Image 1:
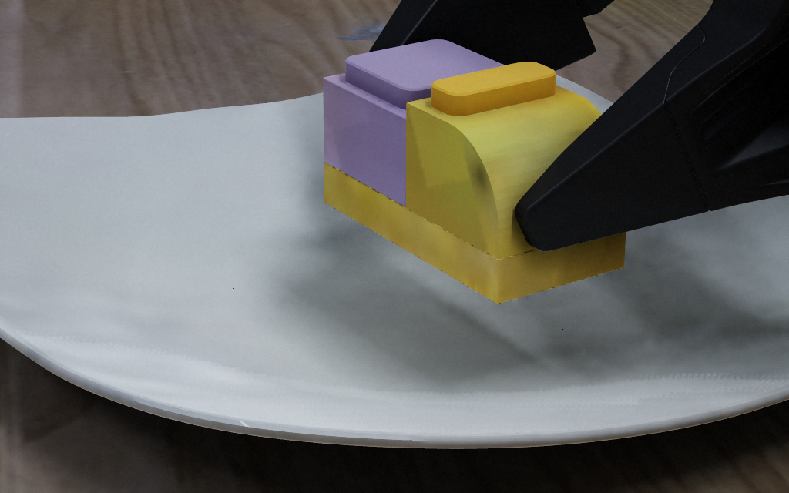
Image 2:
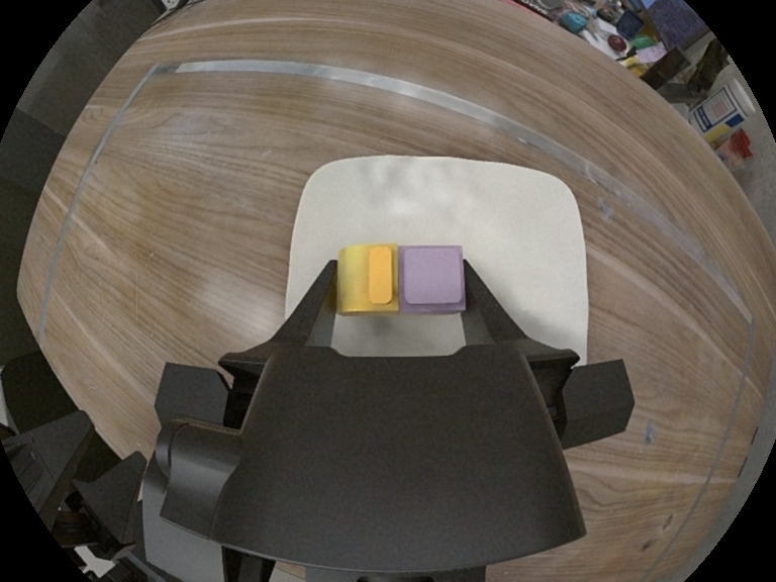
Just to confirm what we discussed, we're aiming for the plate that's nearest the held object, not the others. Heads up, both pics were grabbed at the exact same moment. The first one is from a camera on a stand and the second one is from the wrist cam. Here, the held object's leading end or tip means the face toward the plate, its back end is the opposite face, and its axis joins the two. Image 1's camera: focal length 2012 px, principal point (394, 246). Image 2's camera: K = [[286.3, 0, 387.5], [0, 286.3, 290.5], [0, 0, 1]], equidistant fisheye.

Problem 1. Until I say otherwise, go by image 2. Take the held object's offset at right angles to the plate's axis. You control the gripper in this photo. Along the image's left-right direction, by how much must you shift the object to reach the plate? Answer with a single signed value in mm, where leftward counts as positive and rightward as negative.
-33.9 mm
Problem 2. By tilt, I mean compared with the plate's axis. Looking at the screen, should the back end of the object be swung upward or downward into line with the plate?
downward
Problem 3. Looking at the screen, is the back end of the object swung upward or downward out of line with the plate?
upward
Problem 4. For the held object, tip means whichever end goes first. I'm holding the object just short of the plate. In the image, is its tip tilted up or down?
Down
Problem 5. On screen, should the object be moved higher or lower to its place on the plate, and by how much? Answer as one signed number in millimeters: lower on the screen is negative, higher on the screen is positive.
-11.9 mm
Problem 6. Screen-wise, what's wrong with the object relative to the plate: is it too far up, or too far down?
It's too far up on the screen.
